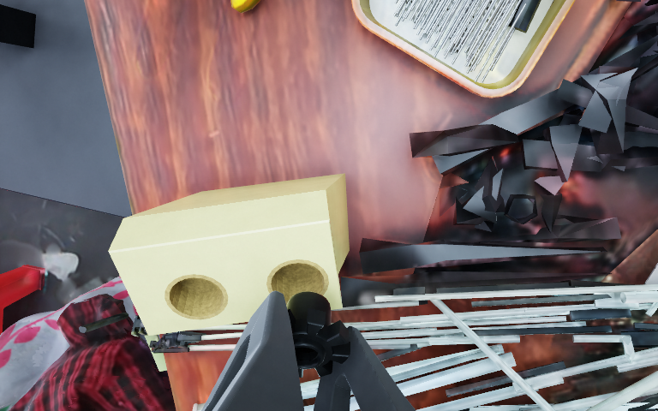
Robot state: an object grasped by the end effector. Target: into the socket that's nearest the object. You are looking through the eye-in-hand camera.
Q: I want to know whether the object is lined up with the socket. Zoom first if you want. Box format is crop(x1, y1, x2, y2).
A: crop(240, 210, 430, 400)
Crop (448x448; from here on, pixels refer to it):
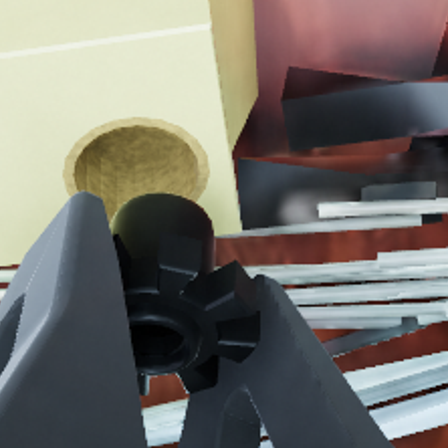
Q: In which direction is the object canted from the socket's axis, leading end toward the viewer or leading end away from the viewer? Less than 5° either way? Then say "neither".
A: neither
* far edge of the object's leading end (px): (164, 257)
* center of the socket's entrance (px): (136, 173)
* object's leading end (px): (163, 223)
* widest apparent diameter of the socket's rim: 126 px
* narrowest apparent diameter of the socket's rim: 93 px
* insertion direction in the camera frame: [-0.07, -0.55, 0.83]
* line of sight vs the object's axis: 48°
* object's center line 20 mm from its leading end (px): (150, 349)
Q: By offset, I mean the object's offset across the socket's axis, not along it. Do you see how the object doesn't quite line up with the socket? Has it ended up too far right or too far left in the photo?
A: It's ended up too far right.
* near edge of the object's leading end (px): (161, 187)
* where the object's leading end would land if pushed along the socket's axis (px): (159, 160)
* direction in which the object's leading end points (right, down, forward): [0.05, -0.60, 0.80]
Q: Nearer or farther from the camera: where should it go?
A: farther
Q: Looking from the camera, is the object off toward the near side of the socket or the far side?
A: Near side
